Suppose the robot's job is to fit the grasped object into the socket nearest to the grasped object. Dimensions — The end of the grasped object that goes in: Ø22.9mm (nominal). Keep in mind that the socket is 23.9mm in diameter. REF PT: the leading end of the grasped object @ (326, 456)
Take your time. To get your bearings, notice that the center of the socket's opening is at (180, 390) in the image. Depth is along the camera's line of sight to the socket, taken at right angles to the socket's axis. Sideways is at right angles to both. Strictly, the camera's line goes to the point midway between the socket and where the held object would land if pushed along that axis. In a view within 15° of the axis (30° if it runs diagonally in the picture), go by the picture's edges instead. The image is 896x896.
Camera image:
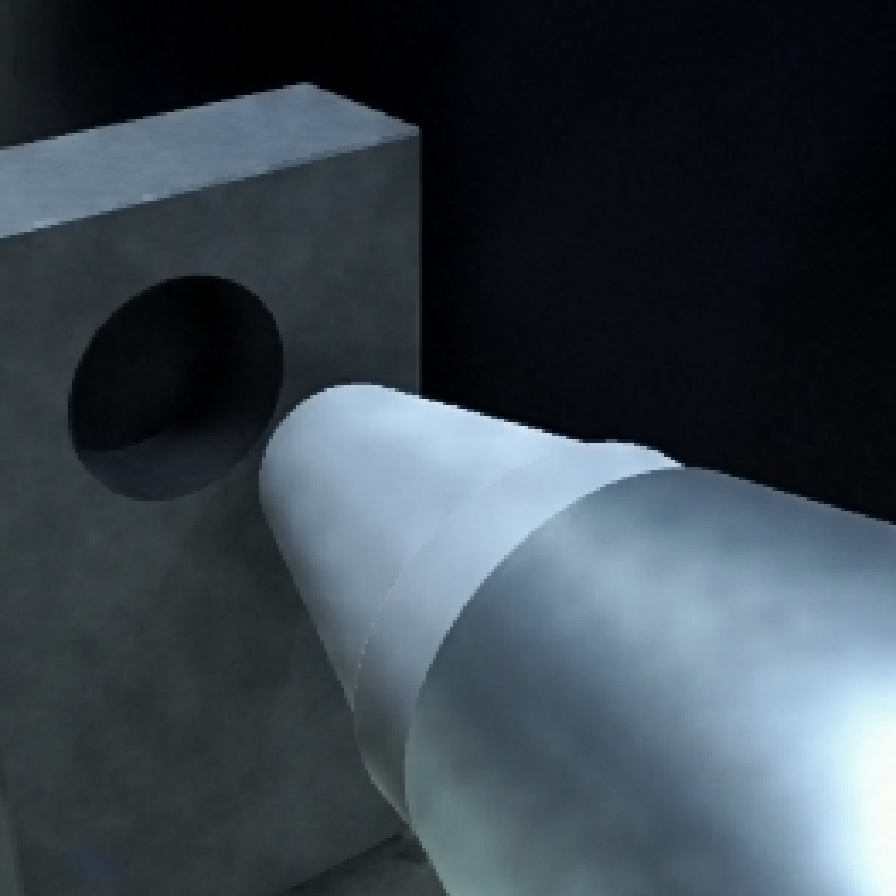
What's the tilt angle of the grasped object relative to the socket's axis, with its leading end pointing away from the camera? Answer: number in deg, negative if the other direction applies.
3

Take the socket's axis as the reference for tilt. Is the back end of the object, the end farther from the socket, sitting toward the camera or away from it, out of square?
Toward the camera

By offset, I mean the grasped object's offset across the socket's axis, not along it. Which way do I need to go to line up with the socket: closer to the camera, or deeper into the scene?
Closer to the camera.

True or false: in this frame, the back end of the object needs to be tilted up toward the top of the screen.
True

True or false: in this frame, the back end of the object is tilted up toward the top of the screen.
False

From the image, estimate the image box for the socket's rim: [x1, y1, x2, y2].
[68, 275, 284, 501]

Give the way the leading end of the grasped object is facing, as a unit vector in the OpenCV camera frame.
[-0.48, -0.38, 0.79]

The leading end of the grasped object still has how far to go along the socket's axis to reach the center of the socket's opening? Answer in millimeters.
5.8 mm

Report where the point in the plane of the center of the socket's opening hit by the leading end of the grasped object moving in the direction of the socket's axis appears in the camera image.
(295, 433)

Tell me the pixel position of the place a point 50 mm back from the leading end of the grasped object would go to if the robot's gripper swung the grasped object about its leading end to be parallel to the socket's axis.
(690, 720)
